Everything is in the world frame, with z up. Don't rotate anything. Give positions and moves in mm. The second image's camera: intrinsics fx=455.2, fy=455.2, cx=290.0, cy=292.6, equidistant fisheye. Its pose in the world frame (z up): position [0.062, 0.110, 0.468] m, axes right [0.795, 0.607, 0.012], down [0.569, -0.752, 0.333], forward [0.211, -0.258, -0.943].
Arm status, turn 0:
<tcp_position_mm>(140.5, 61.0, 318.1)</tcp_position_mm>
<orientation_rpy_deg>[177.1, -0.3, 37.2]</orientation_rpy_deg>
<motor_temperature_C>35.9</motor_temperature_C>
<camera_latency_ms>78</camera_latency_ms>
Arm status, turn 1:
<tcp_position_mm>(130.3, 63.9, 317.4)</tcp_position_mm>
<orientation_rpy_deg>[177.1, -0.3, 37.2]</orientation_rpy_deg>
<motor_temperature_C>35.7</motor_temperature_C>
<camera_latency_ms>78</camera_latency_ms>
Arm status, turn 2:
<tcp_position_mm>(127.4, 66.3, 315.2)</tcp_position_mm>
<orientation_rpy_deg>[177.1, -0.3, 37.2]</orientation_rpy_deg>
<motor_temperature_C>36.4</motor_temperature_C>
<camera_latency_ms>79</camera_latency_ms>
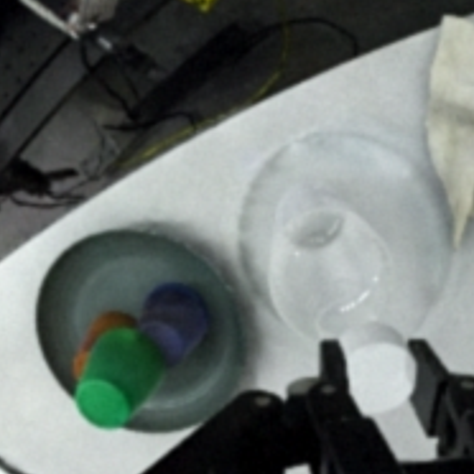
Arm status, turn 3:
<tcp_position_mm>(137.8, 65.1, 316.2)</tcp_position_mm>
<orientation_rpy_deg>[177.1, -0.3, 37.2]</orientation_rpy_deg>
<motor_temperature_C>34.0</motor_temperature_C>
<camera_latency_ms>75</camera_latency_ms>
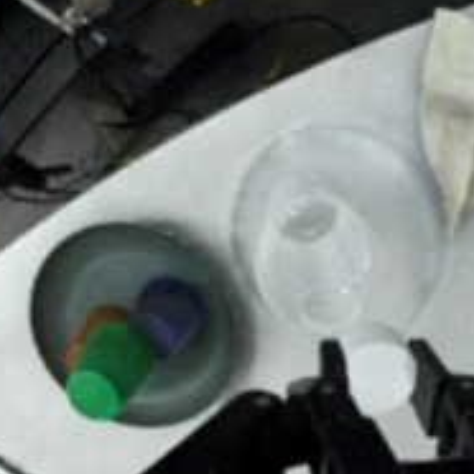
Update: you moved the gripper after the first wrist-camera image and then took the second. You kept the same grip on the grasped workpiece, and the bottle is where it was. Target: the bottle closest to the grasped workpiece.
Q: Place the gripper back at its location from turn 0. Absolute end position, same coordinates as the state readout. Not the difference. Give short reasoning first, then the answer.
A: Now at (137.8, 65.1, 316.2)
Move by (2.7, -4.1, 1.9)
x: 137.8 + 2.7 = 140.5
y: 65.1 - 4.1 = 61.0
z: 316.2 + 1.9 = 318.1
Answer: (140.5, 61.0, 318.1)
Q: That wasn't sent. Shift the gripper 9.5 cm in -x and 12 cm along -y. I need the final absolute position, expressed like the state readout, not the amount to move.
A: (42.8, -54.9, 316.2)
